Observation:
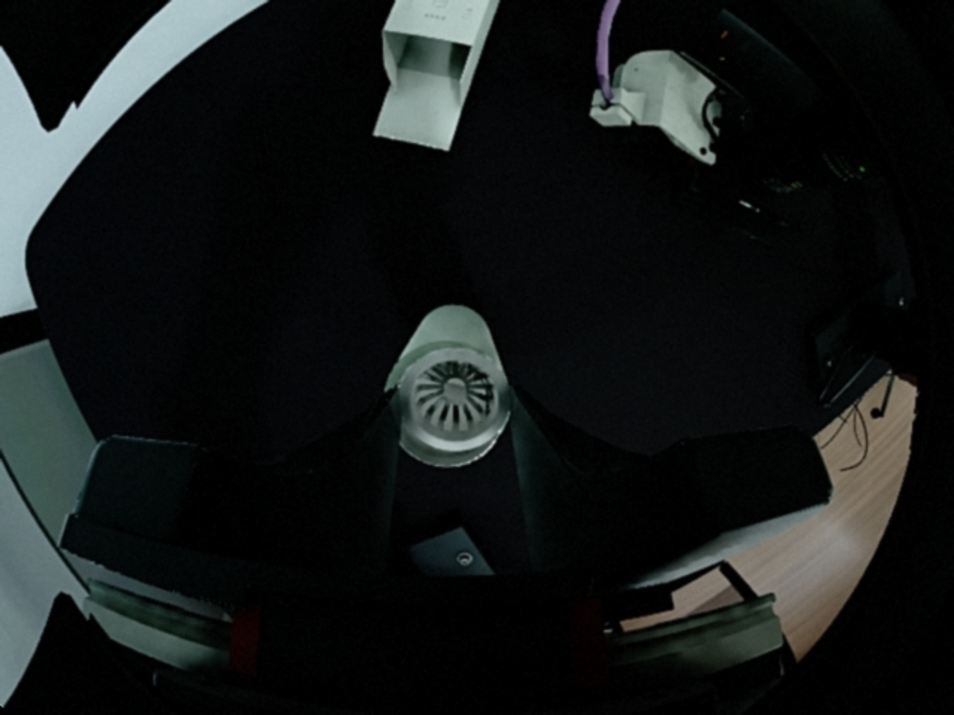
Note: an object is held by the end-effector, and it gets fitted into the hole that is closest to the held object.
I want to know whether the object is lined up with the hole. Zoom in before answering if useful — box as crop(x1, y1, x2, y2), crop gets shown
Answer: crop(260, 170, 610, 520)
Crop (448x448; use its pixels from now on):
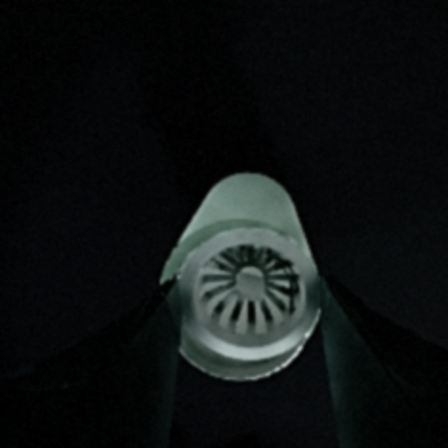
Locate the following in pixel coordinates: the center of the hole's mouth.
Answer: (238, 316)
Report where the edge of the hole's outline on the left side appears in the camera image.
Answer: (168, 310)
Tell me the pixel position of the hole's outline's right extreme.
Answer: (308, 321)
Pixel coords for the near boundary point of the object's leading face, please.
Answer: (254, 231)
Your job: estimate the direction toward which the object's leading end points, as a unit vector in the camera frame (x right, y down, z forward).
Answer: [-0.03, -0.31, 0.95]
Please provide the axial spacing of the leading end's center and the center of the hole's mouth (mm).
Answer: 3.5
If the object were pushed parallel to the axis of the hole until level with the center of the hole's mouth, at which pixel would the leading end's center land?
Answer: (250, 273)
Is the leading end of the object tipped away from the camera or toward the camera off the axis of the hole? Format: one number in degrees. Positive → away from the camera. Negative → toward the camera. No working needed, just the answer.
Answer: -4
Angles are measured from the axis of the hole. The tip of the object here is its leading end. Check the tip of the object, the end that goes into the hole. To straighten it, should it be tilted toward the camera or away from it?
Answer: Away from it
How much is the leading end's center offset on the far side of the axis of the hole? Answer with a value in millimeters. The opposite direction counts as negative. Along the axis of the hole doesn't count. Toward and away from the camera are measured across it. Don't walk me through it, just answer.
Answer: -15.7
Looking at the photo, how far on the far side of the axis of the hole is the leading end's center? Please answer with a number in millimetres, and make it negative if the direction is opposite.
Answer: -15.7
